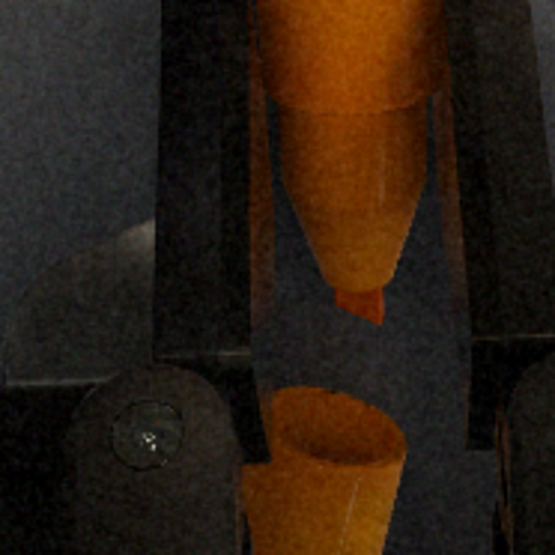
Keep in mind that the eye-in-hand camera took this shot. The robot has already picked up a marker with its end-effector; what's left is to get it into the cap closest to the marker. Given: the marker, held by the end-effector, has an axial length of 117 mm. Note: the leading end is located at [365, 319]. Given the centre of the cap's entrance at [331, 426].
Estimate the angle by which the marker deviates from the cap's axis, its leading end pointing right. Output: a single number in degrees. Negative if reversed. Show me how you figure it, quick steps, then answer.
Leading end at [365, 319]
30 mm back along its center line: [355, 41]
If it were straight, that would be at [443, 40]
The difference has a component of 83.6 px left
At about 10.7 px/mm, that's 83.6 / 10.7 = 7.8 mm
Its back end leans asin(7.8 / 30) = 15° that way, so its leading end points right
Final answer: 15

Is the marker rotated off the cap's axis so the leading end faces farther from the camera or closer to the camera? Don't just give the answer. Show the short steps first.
If it were straight, the marker would be seen about 65° from end-on
It's seen about 58° from end-on
Its back end leans 65 - 58 = 7° closer to the camera, so its leading end points farther from the camera
Final answer: Farther

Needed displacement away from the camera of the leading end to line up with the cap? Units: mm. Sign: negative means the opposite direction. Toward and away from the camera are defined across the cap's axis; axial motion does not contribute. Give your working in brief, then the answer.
Leading end at [365, 319], cap at [331, 426]
Gap along the axis ≈ 11.6 mm
Pushed straight in, it lands at [337, 419]
Its miss has a component of 8.7 px farther from the camera
Scale that way ≈ 4.77 px/mm
Offset = 8.7 / 4.77 = 1.8 mm
Final answer: -1.8
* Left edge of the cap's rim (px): [266, 407]
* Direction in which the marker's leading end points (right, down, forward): [0.04, 0.91, 0.41]
